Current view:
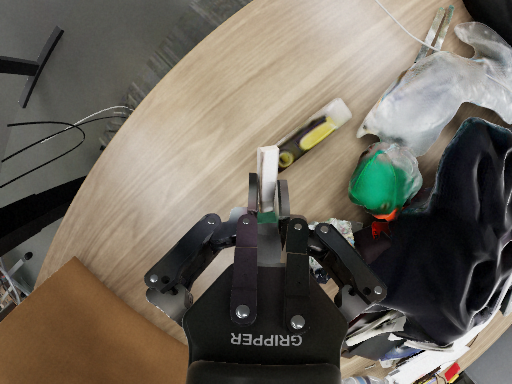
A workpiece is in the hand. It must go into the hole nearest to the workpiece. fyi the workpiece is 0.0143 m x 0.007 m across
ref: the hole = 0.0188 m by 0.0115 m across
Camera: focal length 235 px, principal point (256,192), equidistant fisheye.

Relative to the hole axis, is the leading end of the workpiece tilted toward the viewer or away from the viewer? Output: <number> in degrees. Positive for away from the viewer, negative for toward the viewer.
0.9

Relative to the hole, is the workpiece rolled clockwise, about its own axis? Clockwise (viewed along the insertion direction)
No

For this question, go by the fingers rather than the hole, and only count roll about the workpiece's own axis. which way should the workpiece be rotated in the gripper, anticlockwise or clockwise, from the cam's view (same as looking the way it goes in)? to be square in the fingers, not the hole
clockwise

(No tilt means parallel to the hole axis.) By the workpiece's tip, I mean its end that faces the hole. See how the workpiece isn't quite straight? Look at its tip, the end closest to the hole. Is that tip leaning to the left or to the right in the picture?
Left

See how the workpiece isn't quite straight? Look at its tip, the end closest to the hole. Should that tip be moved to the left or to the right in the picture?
Right

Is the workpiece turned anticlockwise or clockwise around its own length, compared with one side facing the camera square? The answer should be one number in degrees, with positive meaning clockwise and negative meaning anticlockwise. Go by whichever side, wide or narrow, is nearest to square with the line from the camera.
-22.3

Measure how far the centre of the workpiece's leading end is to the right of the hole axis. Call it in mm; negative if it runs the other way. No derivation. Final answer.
-1.5

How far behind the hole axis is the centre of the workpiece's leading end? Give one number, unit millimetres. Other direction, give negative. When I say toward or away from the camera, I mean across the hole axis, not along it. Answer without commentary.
0.1

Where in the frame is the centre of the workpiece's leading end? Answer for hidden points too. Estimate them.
(265,210)

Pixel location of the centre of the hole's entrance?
(267,217)

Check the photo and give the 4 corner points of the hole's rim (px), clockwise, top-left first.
(256,213), (278,212), (279,222), (256,222)

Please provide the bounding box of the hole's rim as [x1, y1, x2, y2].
[256, 212, 279, 222]

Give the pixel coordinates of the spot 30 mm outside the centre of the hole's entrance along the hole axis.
(267,189)

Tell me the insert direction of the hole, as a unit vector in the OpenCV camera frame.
[0.03, 0.79, 0.61]

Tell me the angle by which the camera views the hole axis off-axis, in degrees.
45.8

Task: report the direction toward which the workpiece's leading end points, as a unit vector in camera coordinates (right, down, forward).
[-0.01, 0.78, 0.63]

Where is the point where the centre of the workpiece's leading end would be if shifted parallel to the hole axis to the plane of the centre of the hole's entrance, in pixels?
(266,217)
